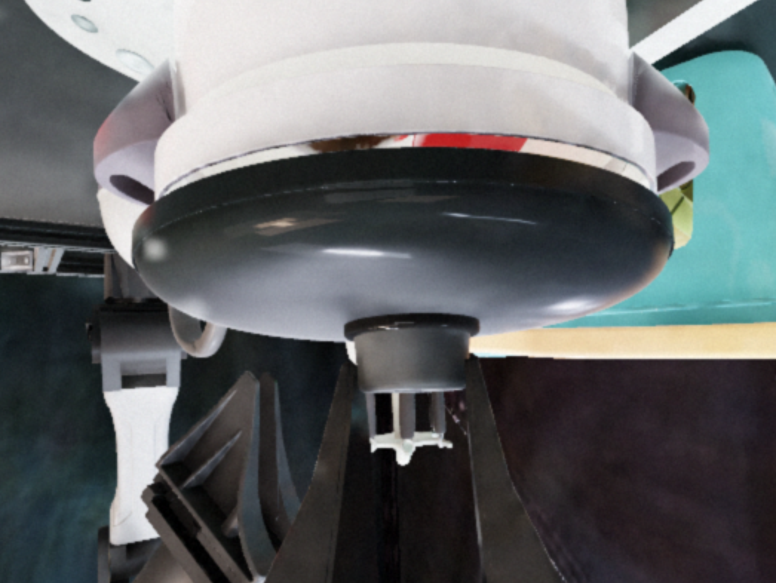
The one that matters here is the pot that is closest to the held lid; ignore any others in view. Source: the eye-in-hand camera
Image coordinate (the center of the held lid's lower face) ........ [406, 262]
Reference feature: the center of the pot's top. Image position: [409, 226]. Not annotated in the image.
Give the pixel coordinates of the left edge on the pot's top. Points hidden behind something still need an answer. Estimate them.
[180, 235]

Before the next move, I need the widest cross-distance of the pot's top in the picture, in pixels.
500

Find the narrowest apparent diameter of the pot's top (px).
135

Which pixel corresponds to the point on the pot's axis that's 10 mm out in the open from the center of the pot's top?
[411, 265]

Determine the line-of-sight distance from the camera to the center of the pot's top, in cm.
13.4 cm

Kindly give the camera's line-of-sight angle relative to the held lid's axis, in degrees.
74

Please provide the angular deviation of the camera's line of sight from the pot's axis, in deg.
76

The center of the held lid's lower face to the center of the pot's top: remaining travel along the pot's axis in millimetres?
10.3 mm

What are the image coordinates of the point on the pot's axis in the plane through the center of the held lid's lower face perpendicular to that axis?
[411, 266]

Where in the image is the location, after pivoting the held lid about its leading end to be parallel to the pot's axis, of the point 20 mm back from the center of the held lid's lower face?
[409, 343]

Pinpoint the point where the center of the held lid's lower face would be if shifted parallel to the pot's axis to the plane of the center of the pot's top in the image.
[404, 221]

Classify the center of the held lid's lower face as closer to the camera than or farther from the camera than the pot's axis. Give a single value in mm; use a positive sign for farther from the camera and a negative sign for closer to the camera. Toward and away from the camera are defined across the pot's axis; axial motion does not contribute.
-5.8

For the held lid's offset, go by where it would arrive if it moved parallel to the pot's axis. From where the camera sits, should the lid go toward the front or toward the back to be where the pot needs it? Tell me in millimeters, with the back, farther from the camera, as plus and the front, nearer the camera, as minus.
+5.8 mm

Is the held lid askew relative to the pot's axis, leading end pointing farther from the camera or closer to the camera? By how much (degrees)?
7° farther

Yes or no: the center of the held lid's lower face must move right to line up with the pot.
yes

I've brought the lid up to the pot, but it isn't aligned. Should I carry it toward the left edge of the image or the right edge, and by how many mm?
The right edge, 1.1 mm
